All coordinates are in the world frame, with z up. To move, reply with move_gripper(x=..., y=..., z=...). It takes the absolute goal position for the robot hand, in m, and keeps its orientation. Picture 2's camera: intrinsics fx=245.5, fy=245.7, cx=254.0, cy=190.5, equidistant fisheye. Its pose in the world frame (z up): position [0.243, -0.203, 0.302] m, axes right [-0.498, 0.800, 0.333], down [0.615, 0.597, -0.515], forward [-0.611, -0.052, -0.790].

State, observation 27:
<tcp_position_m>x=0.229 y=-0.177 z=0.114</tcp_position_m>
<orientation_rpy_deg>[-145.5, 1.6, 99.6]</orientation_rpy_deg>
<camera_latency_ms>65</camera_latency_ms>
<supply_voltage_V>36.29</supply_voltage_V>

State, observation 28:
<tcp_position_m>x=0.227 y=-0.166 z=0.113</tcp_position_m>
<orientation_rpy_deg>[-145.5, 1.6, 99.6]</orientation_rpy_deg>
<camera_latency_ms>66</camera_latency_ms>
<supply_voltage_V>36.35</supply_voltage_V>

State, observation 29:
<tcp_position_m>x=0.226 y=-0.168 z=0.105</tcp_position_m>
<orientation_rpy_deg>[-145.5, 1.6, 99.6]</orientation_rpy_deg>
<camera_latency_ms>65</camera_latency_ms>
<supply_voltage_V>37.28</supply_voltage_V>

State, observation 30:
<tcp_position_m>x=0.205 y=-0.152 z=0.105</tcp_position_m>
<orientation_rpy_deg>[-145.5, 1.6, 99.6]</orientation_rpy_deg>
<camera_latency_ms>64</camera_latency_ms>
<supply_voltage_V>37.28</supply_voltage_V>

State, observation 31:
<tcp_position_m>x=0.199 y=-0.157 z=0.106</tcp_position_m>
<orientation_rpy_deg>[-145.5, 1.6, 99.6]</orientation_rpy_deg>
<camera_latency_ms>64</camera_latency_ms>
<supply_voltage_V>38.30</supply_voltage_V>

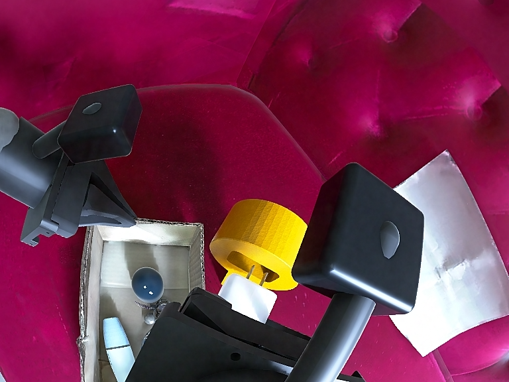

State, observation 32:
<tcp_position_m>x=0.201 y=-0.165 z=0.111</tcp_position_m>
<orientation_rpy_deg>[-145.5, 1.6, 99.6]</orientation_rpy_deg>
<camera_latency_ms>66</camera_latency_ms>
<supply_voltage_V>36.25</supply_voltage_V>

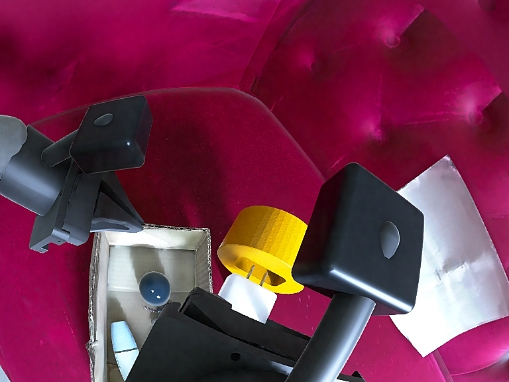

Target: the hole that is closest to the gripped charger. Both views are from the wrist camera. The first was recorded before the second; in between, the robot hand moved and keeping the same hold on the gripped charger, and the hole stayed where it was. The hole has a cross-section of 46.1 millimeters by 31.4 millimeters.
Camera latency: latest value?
66 ms
